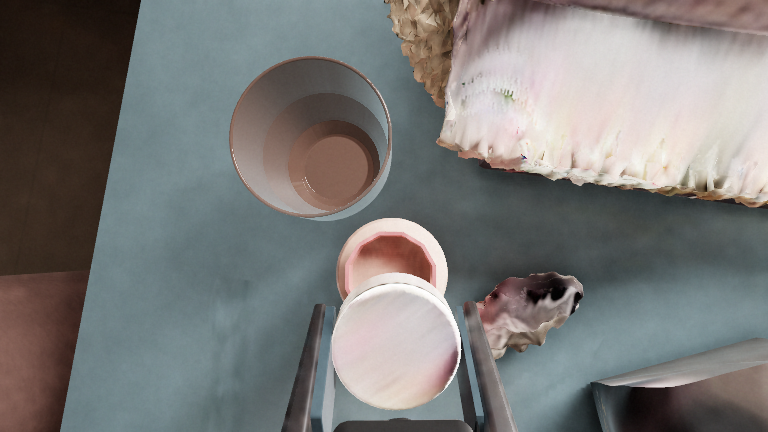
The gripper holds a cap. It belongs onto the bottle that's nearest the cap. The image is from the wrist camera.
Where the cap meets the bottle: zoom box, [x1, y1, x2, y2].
[240, 72, 600, 432]
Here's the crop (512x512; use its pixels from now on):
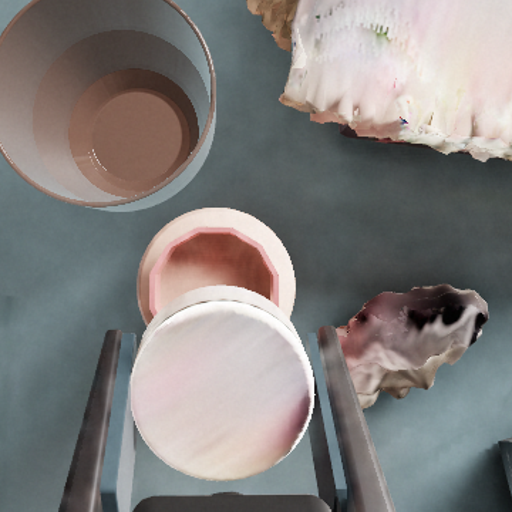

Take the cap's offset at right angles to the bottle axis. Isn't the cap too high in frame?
No

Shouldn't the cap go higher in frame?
Yes

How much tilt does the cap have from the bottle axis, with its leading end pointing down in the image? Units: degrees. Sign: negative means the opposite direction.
-11

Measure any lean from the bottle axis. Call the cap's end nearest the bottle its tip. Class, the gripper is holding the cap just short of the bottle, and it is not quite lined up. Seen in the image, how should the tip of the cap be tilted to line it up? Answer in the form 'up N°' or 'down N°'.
down 11°

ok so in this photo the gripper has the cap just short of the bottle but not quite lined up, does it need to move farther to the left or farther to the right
farther to the left

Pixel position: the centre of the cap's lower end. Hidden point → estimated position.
[220, 365]

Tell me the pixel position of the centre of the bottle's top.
[214, 291]

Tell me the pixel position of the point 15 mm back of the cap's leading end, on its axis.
[221, 388]

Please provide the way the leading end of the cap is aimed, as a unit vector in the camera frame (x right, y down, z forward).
[0.00, -0.13, 0.99]

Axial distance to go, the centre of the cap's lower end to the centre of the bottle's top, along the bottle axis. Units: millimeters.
Hard to tell from nearly end-on: roughly 4 to 23 mm. A look from the side would help.

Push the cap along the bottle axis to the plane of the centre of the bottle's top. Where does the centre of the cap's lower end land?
[221, 358]

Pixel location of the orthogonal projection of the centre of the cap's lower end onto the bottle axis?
[213, 294]

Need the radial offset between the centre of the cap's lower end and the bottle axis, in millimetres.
18 mm
